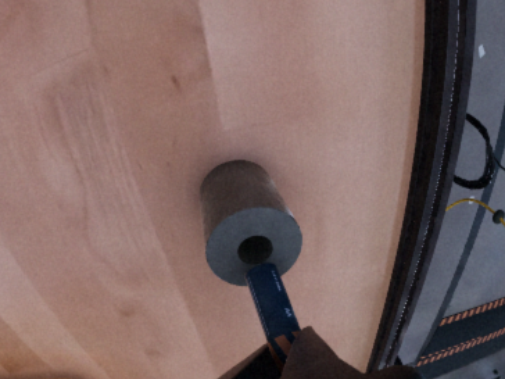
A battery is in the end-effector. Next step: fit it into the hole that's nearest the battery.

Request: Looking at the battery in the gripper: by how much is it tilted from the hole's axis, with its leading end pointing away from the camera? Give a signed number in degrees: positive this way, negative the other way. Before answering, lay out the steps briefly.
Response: If it were straight, the battery would be seen about 42° from end-on
It's seen about 67° from end-on
Its tail end leans 67 - 42 = 25° farther from the camera, so its leading end points closer to the camera
Answer: -25
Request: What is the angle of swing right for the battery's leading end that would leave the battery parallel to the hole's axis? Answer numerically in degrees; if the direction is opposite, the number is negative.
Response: 2
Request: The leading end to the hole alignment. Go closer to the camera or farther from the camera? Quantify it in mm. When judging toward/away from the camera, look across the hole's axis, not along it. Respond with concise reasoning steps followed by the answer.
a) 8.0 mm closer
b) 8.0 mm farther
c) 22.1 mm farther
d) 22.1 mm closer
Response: Leading end at [260, 270], hole at [255, 250]
Gap along the axis ≈ 4.2 mm
Pushed straight in, it lands at [258, 264]
Its miss has a component of 14.4 px farther from the camera
Scale that way ≈ 1.81 px/mm
Offset = 14.4 / 1.81 = 8.0 mm
Answer: a
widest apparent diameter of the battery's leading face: 34 px
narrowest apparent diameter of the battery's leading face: 13 px
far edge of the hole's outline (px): [259, 263]
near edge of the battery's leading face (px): [258, 264]
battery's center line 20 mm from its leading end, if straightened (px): [271, 304]
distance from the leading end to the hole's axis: 8.0 mm
